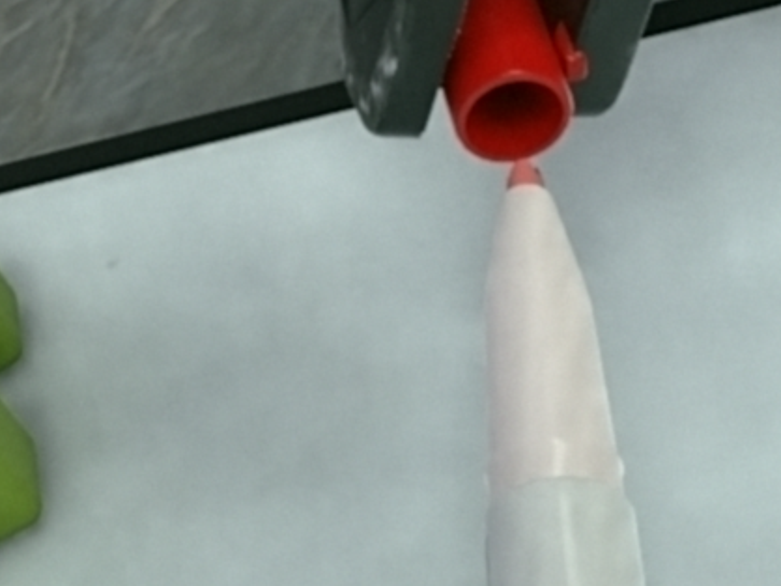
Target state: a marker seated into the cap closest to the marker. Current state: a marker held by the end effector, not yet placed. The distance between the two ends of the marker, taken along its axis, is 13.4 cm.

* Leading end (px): (523, 163)
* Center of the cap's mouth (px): (514, 119)
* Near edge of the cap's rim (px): (502, 83)
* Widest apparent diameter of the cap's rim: 102 px
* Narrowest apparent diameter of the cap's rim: 74 px
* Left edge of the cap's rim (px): (465, 135)
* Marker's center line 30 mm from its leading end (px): (555, 482)
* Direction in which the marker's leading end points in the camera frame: [-0.02, -0.64, 0.77]
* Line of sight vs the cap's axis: 43.4°
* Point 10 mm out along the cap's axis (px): (540, 199)
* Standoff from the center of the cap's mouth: 7 mm
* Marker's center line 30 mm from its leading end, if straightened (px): (621, 463)
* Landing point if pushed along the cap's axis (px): (503, 105)

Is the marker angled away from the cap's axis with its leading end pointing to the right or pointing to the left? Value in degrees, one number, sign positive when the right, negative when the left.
8.9

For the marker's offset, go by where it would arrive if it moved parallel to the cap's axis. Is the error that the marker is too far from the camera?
No

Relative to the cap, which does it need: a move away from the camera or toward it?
away

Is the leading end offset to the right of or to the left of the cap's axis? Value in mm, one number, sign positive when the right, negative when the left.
0

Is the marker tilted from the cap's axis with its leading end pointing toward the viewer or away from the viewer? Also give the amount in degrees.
Toward, 0.7°
